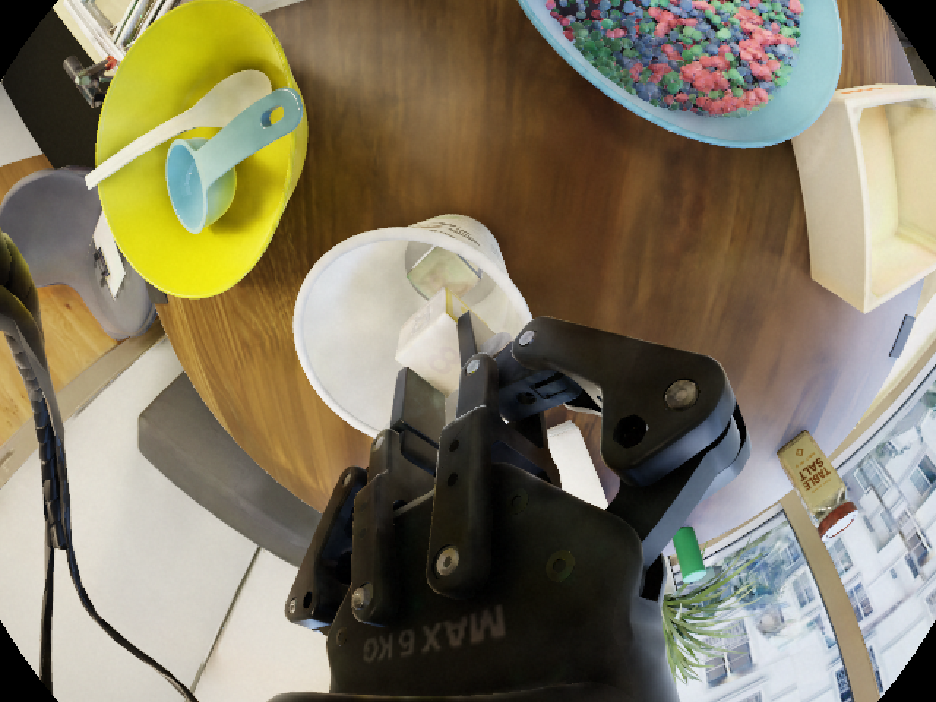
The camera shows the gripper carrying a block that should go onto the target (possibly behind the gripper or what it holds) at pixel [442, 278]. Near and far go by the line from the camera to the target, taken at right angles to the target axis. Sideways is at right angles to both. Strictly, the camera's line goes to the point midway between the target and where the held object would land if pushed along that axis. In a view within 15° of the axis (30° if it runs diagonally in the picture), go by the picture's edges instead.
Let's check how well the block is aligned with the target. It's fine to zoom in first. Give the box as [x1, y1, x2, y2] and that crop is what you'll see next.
[360, 200, 570, 410]
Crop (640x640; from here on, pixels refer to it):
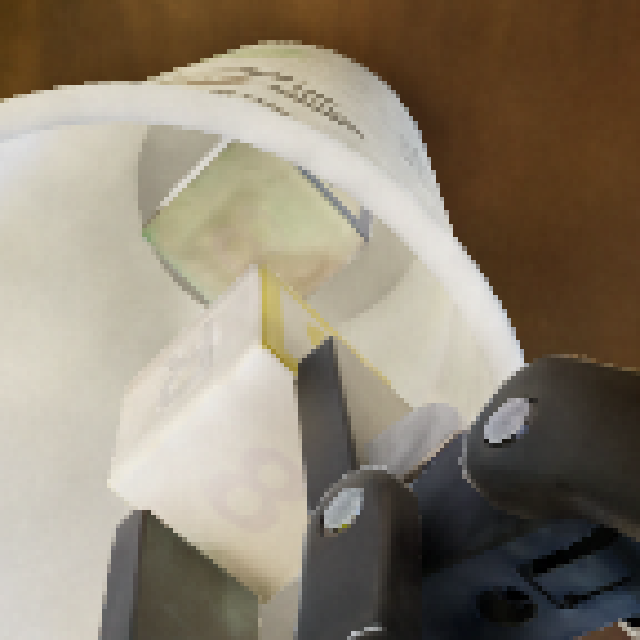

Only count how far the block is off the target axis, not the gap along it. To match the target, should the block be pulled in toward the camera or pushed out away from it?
Pulled in

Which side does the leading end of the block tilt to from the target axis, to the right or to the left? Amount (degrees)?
9.0° left
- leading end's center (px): [259, 384]
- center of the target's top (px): [252, 239]
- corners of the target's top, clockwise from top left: [135, 234], [252, 120], [373, 245], [253, 349]
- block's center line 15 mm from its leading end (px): [260, 434]
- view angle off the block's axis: 27.8°
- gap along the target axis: 32.9 mm
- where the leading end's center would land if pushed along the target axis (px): [287, 301]
